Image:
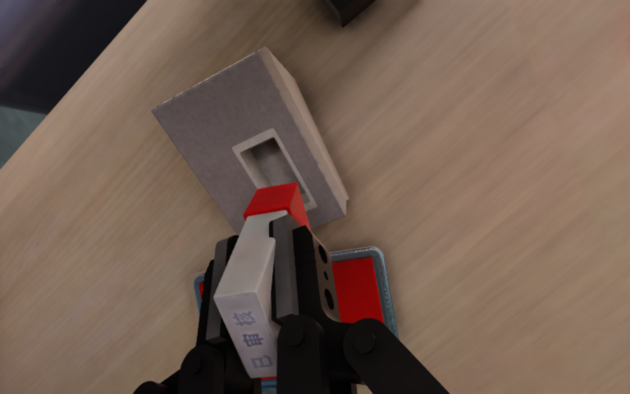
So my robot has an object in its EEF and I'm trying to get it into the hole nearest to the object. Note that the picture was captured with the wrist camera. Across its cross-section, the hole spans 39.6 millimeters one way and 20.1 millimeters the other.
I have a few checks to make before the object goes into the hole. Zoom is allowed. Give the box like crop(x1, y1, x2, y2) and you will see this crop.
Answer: crop(170, 94, 470, 394)
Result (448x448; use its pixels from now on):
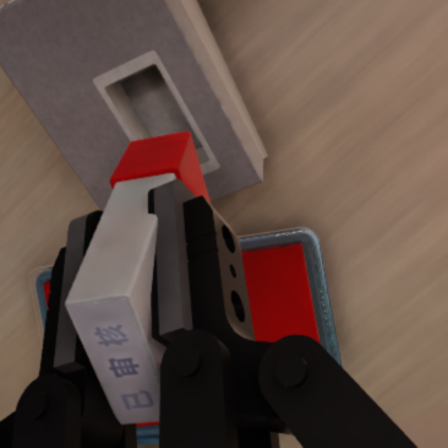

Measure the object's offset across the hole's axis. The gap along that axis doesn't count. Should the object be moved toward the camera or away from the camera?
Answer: toward the camera

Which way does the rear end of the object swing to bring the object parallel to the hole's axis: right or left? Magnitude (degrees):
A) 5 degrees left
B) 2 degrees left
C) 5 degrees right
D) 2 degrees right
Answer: D

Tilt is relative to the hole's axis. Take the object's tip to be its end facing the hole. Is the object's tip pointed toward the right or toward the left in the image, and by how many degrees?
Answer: Toward the right, 2°

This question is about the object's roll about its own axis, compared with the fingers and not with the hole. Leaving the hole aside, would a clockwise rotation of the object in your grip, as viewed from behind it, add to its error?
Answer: Yes

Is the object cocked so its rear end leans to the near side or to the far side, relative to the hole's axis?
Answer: Near side

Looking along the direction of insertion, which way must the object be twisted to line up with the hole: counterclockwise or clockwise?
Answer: counterclockwise

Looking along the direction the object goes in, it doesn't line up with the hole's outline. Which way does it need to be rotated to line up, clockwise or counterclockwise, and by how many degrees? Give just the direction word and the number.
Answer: counterclockwise 13

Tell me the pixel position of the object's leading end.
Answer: [177, 192]

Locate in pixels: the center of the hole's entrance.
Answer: [158, 124]

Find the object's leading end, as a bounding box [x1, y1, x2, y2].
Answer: [129, 129, 221, 249]

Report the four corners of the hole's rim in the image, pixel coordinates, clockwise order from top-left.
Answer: [103, 87], [155, 63], [210, 160], [161, 180]

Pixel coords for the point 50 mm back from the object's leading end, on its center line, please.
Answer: [139, 311]

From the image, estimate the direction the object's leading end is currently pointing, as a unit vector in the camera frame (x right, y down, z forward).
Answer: [0.10, -0.45, 0.89]

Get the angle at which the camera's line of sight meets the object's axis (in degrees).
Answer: 32 degrees

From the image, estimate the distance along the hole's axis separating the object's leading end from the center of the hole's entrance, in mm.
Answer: 34 mm

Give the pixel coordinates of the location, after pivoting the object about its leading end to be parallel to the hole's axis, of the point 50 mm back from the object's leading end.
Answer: [145, 318]

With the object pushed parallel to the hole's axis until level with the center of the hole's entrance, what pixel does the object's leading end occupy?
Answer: [190, 139]
